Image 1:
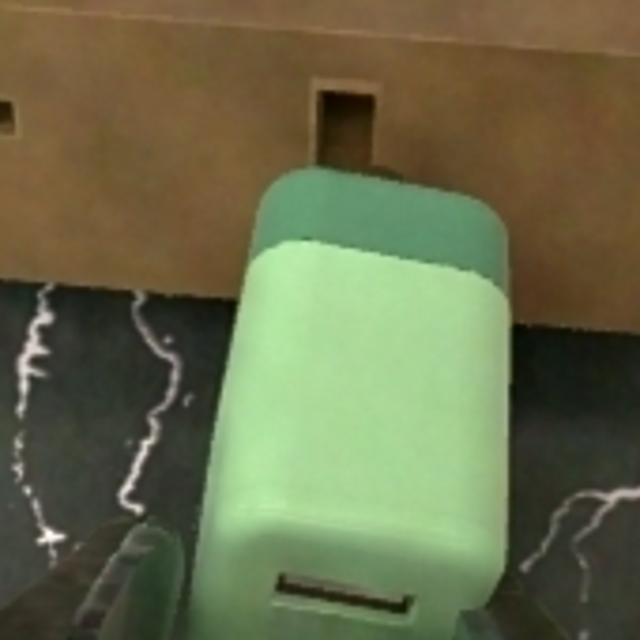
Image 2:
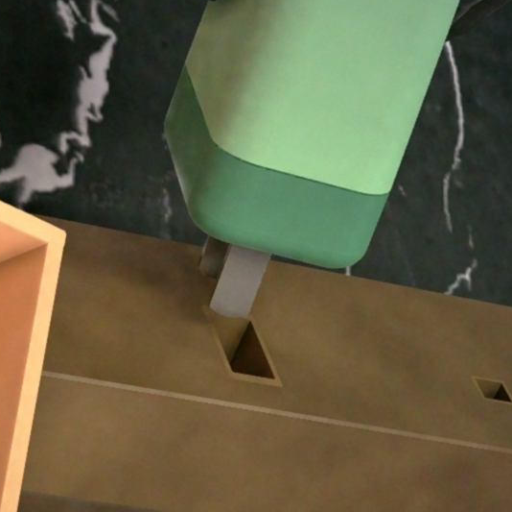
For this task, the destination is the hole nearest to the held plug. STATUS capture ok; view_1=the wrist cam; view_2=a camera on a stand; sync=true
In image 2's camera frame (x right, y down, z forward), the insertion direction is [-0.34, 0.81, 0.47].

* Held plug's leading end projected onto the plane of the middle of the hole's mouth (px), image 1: (368, 188)
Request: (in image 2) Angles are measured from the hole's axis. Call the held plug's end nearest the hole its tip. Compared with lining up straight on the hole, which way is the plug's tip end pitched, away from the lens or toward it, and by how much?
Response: Toward the lens, 6°
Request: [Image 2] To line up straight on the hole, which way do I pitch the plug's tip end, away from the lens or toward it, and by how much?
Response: Away from the lens, 6°
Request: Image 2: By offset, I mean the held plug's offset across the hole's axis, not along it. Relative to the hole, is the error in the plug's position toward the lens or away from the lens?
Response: Away from the lens
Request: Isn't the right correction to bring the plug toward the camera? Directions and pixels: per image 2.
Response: Yes
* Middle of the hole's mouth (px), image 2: (241, 345)
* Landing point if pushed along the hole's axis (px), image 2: (210, 316)
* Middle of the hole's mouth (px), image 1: (343, 144)
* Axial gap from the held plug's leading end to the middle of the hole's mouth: 4 mm
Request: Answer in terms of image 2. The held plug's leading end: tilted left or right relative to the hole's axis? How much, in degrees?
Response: 4° right
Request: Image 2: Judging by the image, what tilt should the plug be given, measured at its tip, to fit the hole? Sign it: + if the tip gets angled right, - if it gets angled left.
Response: -4°
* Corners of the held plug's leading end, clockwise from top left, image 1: (353, 159), (404, 169), (379, 250), (332, 240)
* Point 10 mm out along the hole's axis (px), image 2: (266, 292)
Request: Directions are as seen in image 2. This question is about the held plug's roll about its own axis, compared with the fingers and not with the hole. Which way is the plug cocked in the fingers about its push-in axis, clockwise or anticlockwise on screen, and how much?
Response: clockwise, 9°
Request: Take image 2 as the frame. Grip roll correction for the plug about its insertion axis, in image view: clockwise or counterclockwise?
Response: counterclockwise
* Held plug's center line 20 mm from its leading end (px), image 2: (263, 179)
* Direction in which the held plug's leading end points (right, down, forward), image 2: [-0.31, 0.88, 0.37]
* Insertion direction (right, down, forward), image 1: [0.09, -0.61, 0.79]
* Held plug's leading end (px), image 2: (219, 295)
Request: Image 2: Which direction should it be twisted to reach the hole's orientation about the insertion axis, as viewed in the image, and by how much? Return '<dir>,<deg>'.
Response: counterclockwise,9
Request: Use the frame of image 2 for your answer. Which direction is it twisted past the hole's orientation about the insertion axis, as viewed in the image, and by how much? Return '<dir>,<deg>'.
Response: clockwise,9
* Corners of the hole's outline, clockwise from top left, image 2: (208, 312), (250, 319), (275, 379), (232, 372)
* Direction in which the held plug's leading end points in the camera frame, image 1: [0.09, -0.70, 0.71]
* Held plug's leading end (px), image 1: (367, 206)
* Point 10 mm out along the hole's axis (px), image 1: (337, 189)
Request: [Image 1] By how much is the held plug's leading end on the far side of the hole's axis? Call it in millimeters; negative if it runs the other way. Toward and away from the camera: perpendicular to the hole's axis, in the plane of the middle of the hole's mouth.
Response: 6
